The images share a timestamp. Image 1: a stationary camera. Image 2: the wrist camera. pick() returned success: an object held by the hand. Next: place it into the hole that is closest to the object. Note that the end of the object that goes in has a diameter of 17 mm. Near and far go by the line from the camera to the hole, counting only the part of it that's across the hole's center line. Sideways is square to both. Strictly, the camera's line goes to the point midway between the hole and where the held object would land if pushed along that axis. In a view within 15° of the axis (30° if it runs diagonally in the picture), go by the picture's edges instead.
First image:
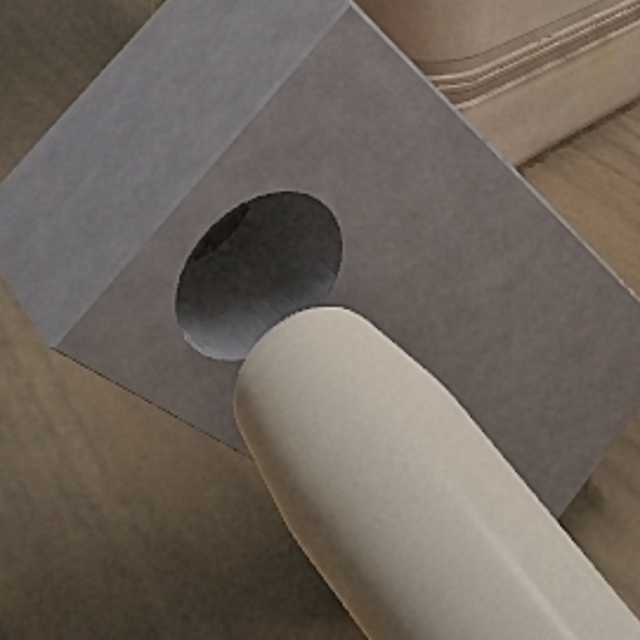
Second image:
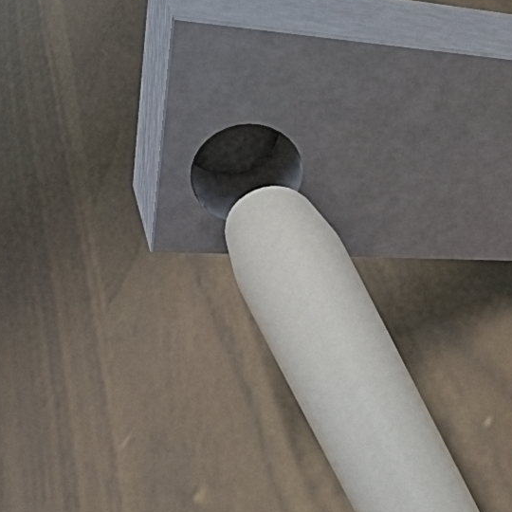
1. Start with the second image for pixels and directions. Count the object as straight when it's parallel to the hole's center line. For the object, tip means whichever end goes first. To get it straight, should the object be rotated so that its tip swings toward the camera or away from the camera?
Away from the camera

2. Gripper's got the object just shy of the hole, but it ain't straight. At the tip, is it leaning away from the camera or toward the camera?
Toward

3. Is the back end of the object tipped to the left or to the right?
right

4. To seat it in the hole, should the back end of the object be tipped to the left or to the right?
left

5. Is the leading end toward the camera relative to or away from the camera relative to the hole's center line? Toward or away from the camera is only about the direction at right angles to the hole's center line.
away

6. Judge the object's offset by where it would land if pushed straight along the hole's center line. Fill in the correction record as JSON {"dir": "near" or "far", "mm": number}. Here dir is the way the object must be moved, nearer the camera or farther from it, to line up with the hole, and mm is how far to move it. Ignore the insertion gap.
{"dir": "near", "mm": 4}

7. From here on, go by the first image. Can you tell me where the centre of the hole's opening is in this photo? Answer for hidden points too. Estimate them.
(262, 276)

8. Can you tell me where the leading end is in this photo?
(291, 357)

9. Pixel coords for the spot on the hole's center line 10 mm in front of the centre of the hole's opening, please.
(314, 330)

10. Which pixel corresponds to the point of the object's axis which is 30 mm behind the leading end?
(484, 605)

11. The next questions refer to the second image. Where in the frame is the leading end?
(266, 216)

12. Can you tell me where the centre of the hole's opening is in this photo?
(247, 174)

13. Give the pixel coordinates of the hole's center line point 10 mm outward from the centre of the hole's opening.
(259, 202)

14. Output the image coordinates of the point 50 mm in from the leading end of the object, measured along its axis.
(367, 417)

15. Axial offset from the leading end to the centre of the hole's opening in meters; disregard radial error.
0.008 m

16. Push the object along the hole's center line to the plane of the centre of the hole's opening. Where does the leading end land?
(256, 193)

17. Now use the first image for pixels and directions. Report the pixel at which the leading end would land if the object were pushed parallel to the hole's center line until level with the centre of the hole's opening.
(250, 311)
